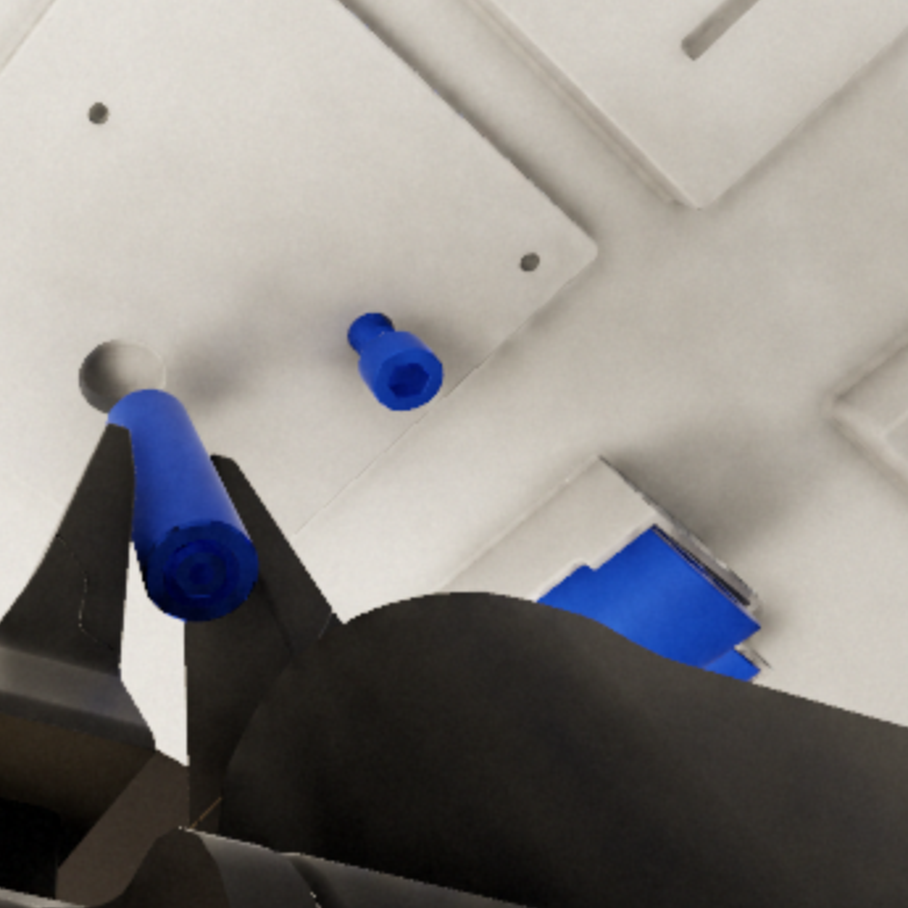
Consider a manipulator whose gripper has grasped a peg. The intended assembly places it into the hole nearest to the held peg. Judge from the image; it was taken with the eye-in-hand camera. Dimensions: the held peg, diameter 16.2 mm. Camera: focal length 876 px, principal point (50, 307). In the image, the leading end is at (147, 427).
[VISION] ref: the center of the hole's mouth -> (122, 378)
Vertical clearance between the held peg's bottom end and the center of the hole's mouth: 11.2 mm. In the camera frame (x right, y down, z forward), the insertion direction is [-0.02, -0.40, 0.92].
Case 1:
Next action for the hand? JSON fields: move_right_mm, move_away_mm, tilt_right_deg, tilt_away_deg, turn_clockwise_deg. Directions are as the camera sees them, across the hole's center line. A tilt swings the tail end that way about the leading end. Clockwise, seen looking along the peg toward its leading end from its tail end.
{"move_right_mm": -2.8, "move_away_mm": -5.4, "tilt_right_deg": -3, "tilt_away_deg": 7, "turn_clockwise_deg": 0}
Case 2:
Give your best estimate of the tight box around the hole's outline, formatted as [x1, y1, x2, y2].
[79, 339, 165, 415]
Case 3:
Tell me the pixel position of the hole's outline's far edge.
(130, 414)
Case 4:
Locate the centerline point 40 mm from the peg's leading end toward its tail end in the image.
(189, 540)
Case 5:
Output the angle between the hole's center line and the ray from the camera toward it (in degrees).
29 degrees
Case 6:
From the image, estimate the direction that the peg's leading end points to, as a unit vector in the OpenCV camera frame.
[-0.05, -0.28, 0.96]
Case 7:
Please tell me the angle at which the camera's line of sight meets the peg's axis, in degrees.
26 degrees
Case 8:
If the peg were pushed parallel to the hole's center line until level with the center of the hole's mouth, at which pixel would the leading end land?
(140, 398)
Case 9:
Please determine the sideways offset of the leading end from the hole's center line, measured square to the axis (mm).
6.1 mm
